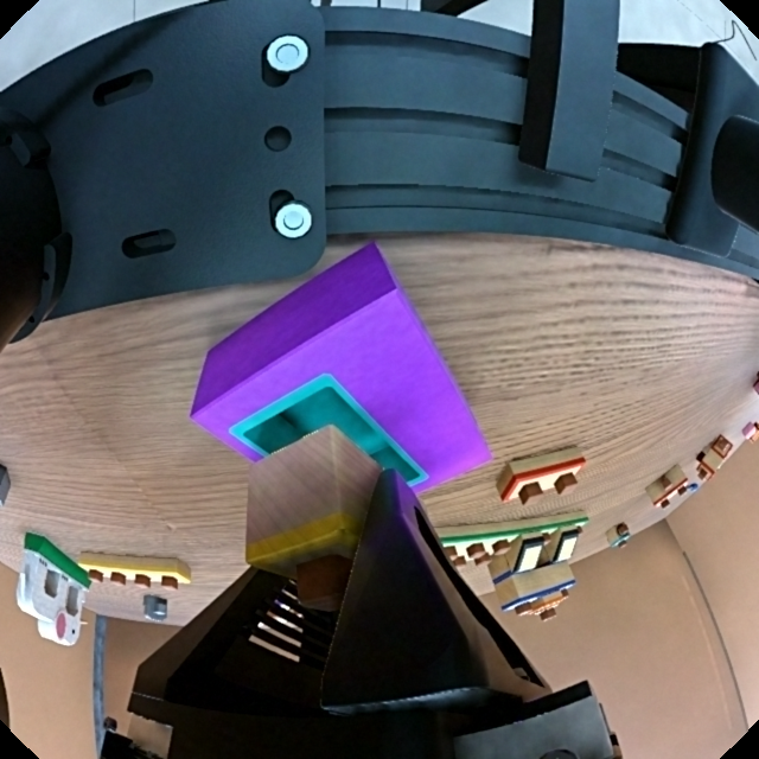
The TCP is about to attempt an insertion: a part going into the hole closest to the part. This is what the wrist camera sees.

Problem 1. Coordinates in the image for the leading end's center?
[348, 487]
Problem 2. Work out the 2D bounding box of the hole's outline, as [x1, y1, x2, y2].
[240, 384, 421, 505]
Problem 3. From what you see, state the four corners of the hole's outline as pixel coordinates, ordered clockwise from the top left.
[240, 434], [329, 384], [421, 476], [350, 505]
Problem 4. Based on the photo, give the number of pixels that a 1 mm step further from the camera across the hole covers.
1.5
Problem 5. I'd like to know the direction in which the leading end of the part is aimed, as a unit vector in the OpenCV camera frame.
[-0.17, -0.66, 0.73]
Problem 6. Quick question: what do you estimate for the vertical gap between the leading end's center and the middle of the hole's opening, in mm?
13.5 mm
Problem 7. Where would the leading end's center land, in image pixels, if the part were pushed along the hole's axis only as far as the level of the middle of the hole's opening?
[343, 455]
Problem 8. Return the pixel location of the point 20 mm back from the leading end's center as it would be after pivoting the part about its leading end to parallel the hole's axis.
[356, 541]
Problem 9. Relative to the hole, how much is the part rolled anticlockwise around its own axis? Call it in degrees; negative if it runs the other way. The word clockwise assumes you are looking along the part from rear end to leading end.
1
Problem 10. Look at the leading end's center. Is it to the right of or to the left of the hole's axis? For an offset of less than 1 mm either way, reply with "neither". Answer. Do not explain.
neither
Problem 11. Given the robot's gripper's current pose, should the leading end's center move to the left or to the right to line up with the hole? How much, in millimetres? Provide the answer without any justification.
Left, 0.7 mm
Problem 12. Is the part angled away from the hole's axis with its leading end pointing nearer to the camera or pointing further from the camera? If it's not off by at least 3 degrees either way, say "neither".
neither
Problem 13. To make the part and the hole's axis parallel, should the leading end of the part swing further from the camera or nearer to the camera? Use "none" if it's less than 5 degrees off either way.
none
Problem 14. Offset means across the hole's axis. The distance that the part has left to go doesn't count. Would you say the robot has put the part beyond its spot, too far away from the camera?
No
